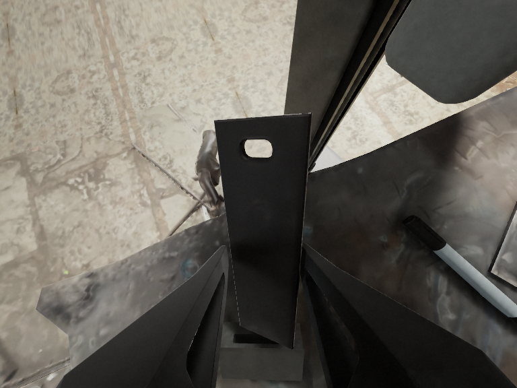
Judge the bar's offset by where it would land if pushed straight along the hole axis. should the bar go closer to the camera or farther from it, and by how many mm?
farther from the camera, 11.7 mm
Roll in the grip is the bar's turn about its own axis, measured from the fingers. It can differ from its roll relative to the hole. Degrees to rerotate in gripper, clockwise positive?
-25°
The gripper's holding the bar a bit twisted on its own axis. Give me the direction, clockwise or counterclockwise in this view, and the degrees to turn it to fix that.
Counterclockwise, 25°
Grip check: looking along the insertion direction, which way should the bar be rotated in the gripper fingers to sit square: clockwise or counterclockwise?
Counterclockwise
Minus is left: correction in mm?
-5.0 mm
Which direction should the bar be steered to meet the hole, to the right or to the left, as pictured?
It should be steered to the left.
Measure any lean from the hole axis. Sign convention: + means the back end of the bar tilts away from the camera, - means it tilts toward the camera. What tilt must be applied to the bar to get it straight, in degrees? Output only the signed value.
+6
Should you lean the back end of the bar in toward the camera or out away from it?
away
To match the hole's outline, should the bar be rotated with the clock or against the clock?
against
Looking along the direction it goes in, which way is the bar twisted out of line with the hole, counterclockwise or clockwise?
It's twisted 21° clockwise out of line.
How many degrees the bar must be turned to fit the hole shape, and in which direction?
21° counterclockwise
